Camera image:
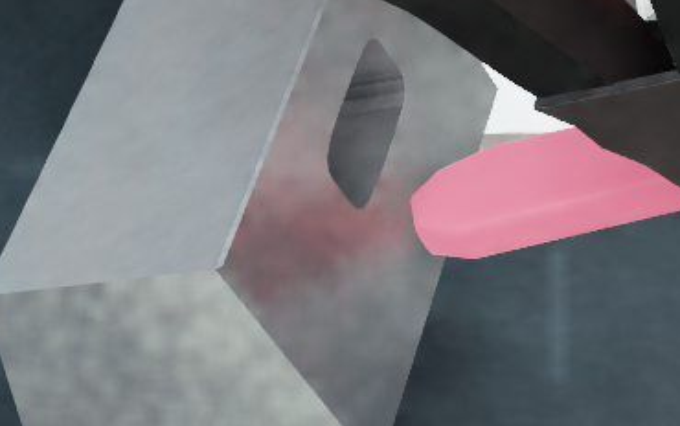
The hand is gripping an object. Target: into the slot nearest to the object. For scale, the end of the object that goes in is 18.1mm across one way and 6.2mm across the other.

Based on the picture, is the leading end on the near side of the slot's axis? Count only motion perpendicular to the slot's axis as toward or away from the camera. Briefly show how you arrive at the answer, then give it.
Leading end at (424, 211), slot at (367, 123)
Gap along the axis ≈ 1.6 mm
Pushed straight in, it lands at (413, 212)
Its miss has a component of 31.8 px to the far side
Scale that way ≈ 4.09 px/mm
Offset = 31.8 / 4.09 = 7.8 mm
Final answer: no
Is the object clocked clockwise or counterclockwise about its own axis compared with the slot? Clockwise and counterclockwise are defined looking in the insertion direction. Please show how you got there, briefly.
Across its leading end, its midline runs from (413, 193) to (436, 229)
Matched to the slot, that would run from (412, 196) to (437, 226)
So it's rolled about 9° clockwise
Final answer: clockwise
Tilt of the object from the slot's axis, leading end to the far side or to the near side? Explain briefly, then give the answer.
If it were straight, the object would be seen about 60° from end-on
It's seen about 57° from end-on
Its rear end leans 60 - 57 = 3° to the near side, so its leading end points to the far side
Final answer: far side
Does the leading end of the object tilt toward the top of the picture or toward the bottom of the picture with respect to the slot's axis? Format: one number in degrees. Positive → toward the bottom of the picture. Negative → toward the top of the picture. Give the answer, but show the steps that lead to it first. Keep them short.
Leading end at (424, 211)
20 mm back along its center line: (564, 185)
If it were straight, that would be at (570, 192)
The difference has a component of 8.4 px toward the top of the picture
At about 8.34 px/mm, that's 8.4 / 8.34 = 1.0 mm
Its rear end leans asin(1.0 / 20) = 3° that way, so its leading end points toward the bottom of the picture
Final answer: +3
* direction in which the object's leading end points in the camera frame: [-0.70, 0.19, 0.69]
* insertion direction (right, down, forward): [-0.74, 0.15, 0.65]
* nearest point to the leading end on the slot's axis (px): (378, 121)
